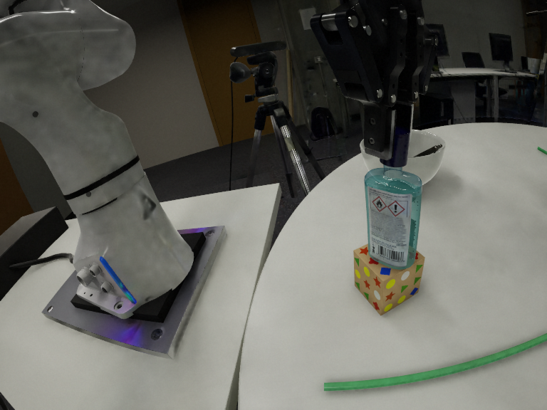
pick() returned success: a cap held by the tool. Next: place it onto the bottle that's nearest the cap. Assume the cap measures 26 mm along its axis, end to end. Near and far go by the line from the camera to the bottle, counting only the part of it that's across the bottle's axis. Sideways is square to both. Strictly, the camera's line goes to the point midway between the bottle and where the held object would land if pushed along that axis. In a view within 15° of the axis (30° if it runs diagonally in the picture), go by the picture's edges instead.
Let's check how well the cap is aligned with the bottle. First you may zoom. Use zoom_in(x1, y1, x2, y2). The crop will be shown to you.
zoom_in(350, 90, 450, 190)
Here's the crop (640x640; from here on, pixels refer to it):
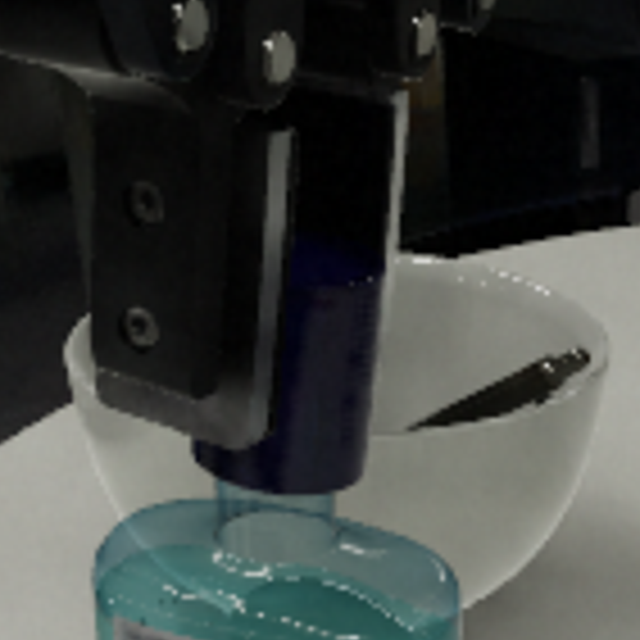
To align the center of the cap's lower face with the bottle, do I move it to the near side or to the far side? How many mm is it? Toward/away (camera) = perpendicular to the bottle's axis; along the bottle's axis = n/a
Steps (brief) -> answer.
Leading end at (279, 458), bottle at (278, 534)
Gap along the axis ≈ 9.4 mm
Pushed straight on, it lands at (282, 527)
Its miss has a component of 6.8 px to the far side
Scale that way ≈ 3.44 px/mm
Offset = 6.8 / 3.44 = 2.0 mm
=> 2.0 mm to the near side
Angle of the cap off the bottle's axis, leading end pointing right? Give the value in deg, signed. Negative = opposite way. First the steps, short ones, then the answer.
Leading end at (279, 458)
20 mm back along its center line: (289, 304)
If it were straight, that would be at (270, 303)
The difference has a component of 19.0 px right
At about 8.2 px/mm, that's 19.0 / 8.2 = 2.3 mm
Its upper end leans asin(2.3 / 20) = 7° that way, so its leading end points left
=> -7
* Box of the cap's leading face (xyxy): [191, 422, 367, 497]
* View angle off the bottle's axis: 65°
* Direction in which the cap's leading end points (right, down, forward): [0.13, 0.83, 0.54]
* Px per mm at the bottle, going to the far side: 3.5
